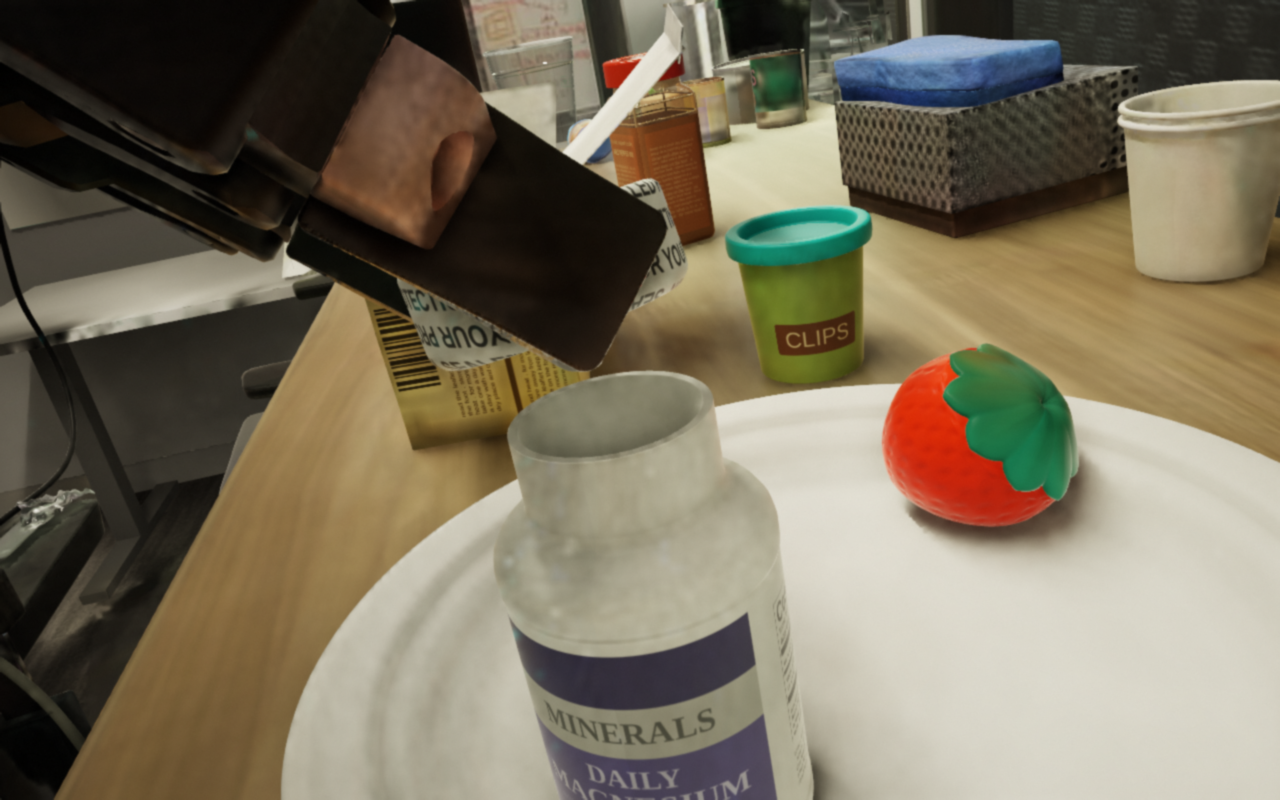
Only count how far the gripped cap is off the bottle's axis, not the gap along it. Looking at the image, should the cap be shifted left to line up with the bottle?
No
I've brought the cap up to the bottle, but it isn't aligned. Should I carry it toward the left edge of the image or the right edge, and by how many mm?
The right edge, 3.8 mm
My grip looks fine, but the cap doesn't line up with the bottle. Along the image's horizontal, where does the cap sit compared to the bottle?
To the left of it.
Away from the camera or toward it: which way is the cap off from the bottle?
toward
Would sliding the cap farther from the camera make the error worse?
No
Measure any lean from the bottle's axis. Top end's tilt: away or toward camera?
away
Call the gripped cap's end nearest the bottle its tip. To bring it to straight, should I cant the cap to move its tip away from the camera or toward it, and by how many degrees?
Tip away from the camera, 12°
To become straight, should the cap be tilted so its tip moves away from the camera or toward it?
It should be tilted so its tip moves away from the camera.
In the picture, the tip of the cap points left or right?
right
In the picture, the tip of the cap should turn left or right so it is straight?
left
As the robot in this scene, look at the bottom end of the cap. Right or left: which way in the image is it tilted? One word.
right
